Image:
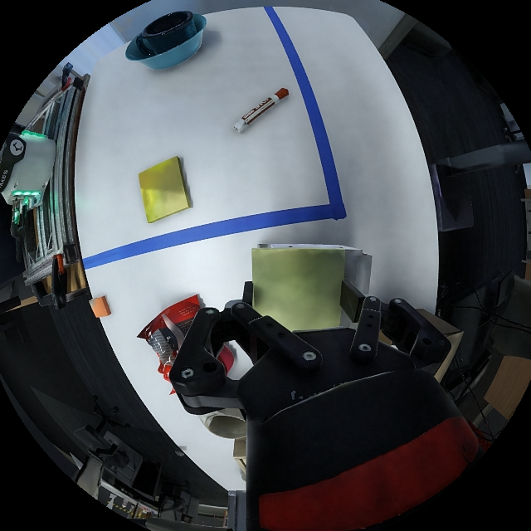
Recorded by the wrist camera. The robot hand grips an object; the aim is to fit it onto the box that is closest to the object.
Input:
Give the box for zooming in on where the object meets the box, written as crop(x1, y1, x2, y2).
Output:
crop(150, 90, 480, 420)
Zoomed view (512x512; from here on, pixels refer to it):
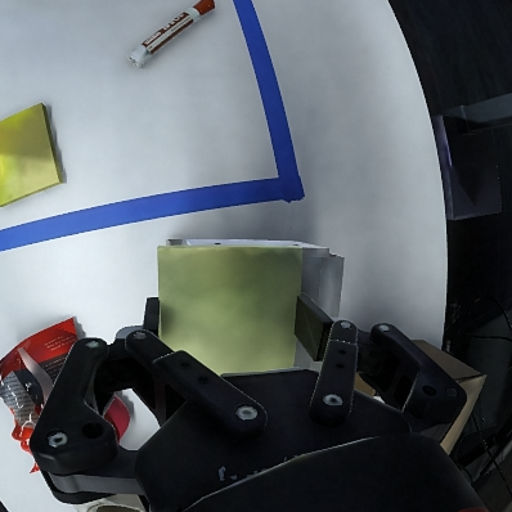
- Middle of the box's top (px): [259, 345]
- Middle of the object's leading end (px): [229, 313]
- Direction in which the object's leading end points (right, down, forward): [-0.03, -0.17, 0.98]
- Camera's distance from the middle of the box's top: 19.0 cm
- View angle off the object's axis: 21°
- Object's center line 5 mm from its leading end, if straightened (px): [231, 316]
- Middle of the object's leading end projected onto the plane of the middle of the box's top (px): [227, 310]

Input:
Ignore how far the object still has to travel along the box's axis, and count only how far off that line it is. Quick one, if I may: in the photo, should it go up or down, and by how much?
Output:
Down, 22.7 mm

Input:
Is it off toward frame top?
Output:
Yes

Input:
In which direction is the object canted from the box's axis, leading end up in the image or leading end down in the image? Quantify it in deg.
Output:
0°

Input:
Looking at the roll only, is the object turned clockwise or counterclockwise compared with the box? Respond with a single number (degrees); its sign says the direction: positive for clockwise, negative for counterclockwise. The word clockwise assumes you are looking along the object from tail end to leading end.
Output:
-1

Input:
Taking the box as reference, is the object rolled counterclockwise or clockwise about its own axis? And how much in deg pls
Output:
1° counterclockwise

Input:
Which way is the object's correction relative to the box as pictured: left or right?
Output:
Right

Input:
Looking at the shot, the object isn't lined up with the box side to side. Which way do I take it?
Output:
Right
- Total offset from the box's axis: 3.07 cm
